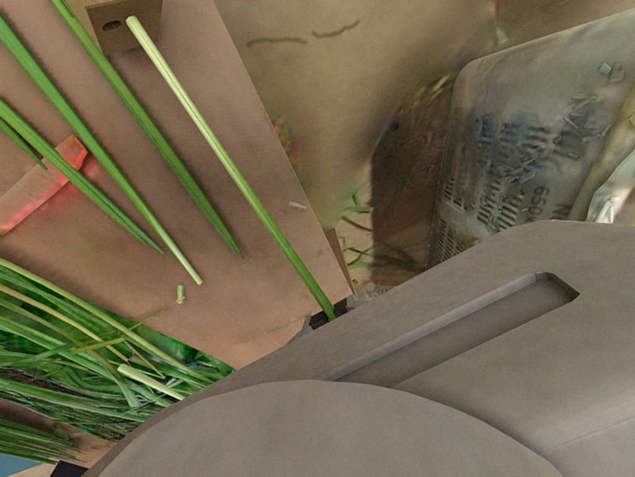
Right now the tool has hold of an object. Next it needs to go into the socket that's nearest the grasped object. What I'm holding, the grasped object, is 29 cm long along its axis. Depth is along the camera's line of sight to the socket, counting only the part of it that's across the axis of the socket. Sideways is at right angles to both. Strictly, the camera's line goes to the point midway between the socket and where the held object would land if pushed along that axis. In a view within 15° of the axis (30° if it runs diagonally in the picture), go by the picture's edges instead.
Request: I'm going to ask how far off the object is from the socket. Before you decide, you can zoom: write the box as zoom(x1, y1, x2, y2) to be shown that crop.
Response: zoom(90, 0, 210, 120)
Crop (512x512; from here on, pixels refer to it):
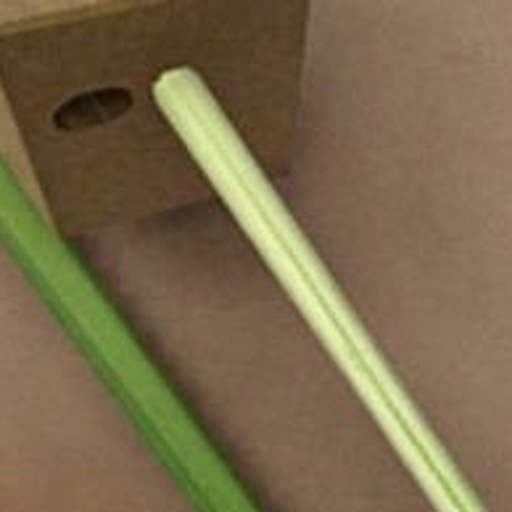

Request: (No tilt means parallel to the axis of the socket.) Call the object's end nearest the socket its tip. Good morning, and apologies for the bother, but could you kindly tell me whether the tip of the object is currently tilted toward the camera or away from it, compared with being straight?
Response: Away

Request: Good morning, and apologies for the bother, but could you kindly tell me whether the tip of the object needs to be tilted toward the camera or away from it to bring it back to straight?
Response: Toward

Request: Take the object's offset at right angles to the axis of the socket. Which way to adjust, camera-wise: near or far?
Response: Far.
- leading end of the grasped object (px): [168, 76]
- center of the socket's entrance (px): [93, 109]
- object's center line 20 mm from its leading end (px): [314, 291]
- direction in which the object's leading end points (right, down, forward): [-0.50, -0.81, -0.31]
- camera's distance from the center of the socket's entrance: 16.4 cm
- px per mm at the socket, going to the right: 10.5
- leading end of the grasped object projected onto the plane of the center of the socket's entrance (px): [146, 39]
